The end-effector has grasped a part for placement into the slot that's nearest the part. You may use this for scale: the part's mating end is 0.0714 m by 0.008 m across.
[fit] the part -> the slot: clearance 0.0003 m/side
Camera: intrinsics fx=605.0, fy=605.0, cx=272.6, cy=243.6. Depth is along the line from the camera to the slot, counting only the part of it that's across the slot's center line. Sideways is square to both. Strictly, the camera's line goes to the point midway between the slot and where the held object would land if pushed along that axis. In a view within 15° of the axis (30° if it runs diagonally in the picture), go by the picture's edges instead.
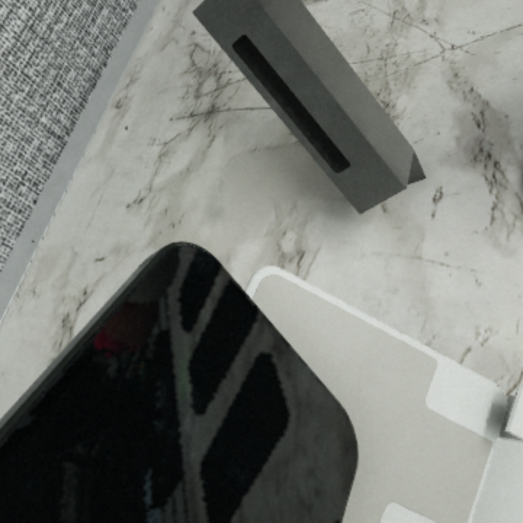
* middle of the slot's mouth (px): (292, 107)
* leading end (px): (272, 337)
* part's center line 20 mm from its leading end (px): (241, 397)
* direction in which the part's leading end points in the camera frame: [0.34, -0.53, 0.77]
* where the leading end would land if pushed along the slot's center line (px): (359, 115)
